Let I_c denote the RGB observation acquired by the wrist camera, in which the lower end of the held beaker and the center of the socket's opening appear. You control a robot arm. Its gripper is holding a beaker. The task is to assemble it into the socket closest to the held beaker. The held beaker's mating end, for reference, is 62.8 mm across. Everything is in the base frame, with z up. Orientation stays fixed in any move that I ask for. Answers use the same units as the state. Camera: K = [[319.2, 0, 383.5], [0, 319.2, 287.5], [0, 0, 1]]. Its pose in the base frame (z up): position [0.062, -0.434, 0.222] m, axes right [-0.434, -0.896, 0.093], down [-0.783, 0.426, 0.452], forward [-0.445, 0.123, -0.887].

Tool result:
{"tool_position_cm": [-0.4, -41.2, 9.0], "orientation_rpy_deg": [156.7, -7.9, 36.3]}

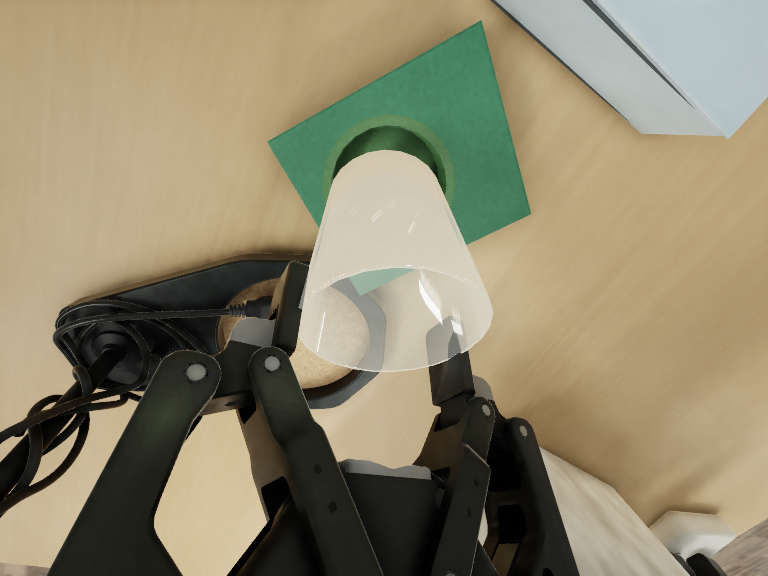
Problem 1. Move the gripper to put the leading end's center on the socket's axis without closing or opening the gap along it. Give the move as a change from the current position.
[0.3, -0.5, 0.0]
